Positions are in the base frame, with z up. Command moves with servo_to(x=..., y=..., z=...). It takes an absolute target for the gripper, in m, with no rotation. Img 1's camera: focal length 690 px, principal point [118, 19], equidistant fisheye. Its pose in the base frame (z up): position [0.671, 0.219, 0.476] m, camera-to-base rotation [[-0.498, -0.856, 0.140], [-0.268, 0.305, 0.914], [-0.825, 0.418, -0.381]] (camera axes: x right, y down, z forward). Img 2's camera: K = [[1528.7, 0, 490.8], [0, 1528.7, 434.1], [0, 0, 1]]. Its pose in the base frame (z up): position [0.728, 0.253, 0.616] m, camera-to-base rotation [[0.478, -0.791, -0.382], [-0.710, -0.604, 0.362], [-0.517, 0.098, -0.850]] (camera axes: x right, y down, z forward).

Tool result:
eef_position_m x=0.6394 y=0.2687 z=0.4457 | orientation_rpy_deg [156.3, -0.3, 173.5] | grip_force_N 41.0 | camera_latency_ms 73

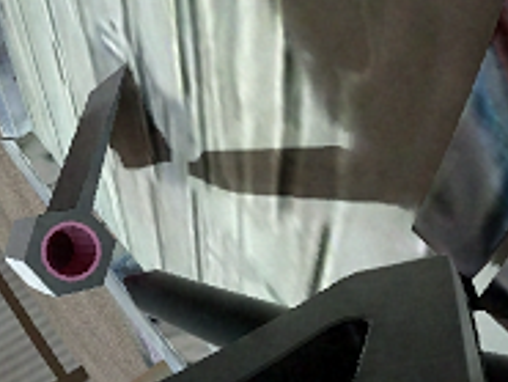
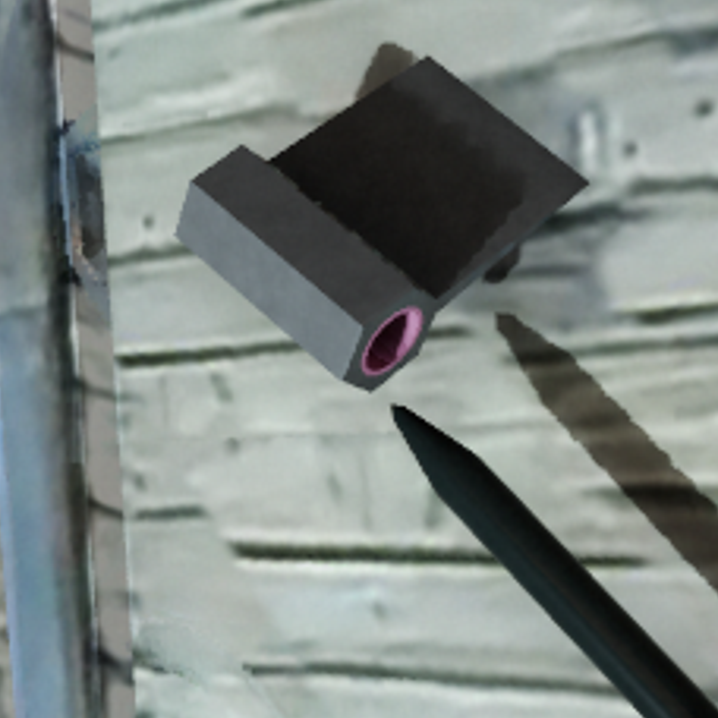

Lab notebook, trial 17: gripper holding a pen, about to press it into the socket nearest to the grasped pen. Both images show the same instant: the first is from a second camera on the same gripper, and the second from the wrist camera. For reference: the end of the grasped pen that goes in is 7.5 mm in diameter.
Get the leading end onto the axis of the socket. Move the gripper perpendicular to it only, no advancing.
servo_to(x=0.6488, y=0.2687, z=0.4511)
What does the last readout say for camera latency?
73 ms
